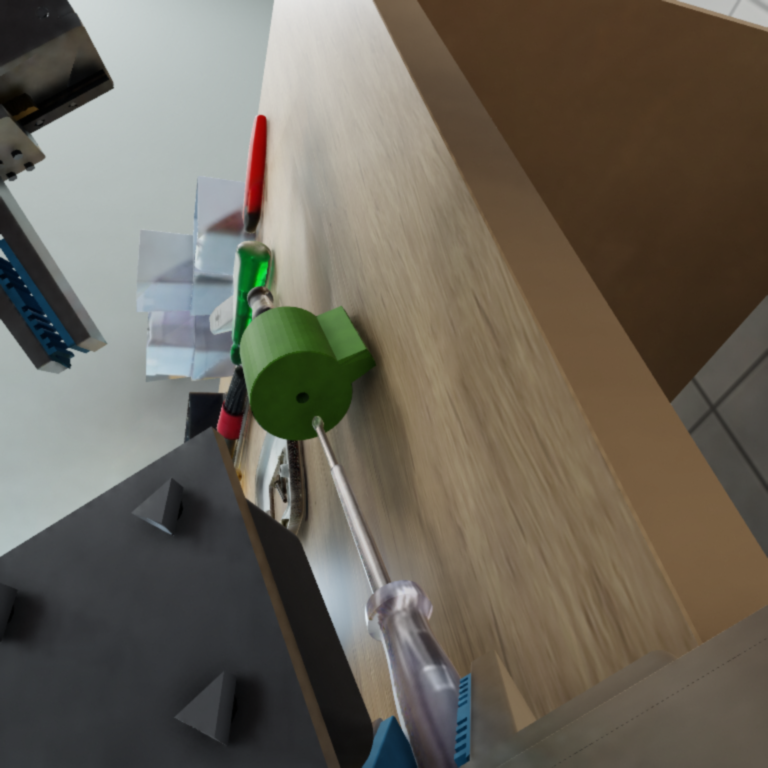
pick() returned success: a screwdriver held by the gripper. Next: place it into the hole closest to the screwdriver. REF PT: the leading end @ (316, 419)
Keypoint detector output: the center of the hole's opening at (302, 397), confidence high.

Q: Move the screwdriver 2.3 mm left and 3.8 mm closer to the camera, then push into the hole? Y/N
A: Yes. It's already straight, so go ahead.
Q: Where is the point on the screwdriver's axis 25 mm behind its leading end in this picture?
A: (331, 457)
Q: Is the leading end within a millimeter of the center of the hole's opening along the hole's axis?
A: no
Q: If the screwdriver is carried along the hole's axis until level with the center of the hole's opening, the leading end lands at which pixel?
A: (310, 403)
